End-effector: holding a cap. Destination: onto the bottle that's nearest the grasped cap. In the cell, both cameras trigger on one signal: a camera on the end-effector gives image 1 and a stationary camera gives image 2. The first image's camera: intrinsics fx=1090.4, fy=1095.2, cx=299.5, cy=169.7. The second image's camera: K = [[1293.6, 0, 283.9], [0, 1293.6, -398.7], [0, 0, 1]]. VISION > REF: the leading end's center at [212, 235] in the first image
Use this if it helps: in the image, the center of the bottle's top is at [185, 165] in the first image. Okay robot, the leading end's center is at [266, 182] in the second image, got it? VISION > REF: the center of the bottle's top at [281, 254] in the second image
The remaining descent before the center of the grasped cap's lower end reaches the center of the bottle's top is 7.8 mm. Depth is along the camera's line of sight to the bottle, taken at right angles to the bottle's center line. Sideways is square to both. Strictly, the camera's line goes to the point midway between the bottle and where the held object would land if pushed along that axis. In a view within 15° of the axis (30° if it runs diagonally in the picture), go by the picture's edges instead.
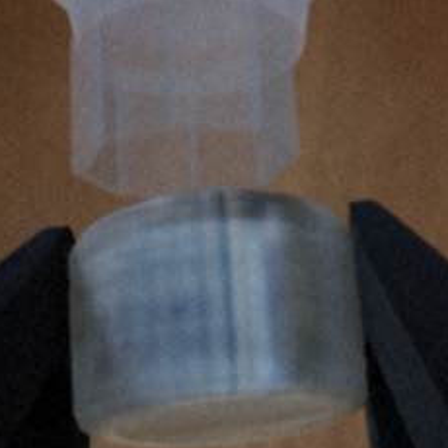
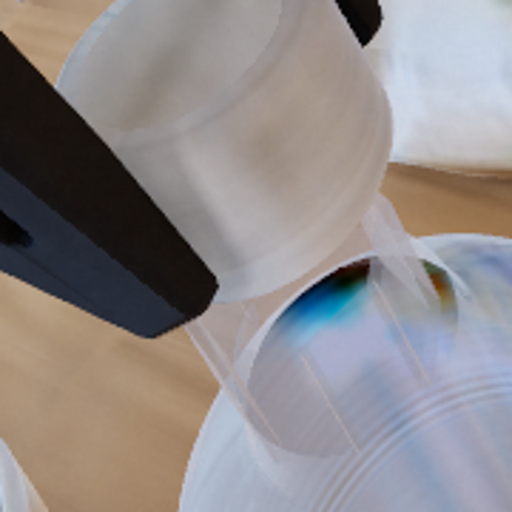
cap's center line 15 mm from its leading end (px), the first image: [221, 378]
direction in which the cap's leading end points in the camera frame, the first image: [-0.09, -0.92, 0.39]
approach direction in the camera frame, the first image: [-0.08, -0.94, 0.33]
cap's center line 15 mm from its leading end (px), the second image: [199, 71]
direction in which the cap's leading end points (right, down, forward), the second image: [0.42, 0.85, 0.32]
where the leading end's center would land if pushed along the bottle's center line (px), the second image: [295, 235]
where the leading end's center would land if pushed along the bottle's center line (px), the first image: [208, 164]
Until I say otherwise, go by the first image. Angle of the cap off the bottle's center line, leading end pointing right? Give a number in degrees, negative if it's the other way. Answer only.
-1
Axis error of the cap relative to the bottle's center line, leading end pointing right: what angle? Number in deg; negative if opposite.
-1
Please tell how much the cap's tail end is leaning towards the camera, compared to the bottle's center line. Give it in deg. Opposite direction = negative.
4
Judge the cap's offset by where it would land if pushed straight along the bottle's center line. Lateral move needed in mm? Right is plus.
-2.4 mm
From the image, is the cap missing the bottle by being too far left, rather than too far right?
No
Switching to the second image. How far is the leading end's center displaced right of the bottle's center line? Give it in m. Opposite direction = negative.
0.0022
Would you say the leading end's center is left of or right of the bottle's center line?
right
